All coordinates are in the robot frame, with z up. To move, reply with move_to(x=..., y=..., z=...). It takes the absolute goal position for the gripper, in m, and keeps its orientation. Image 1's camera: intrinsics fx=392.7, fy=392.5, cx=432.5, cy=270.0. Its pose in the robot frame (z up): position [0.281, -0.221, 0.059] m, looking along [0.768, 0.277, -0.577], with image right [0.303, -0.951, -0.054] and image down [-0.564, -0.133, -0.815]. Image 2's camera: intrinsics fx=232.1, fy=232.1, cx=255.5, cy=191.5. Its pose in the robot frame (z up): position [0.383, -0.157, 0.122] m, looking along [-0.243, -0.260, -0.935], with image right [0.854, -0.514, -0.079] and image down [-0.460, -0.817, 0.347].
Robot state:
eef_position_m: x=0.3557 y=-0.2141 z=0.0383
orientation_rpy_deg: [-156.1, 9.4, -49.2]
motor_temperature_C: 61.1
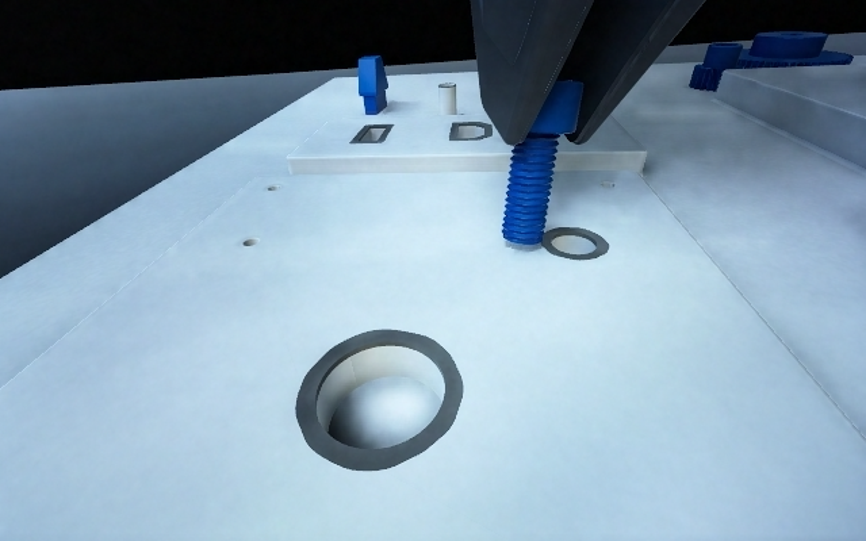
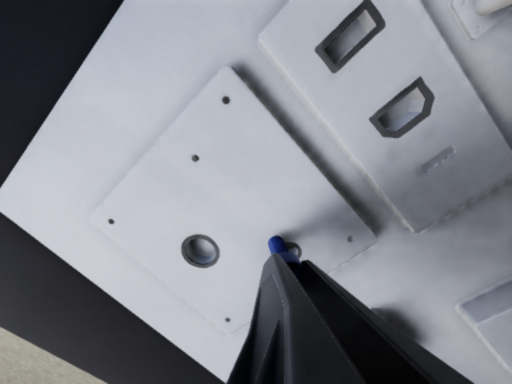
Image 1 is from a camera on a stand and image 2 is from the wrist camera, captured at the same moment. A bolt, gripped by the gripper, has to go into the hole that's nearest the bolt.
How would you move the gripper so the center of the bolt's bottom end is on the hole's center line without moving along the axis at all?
move_to(x=0.3587, y=-0.2242, z=0.0383)

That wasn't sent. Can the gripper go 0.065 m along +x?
move_to(x=0.4207, y=-0.2141, z=0.0383)
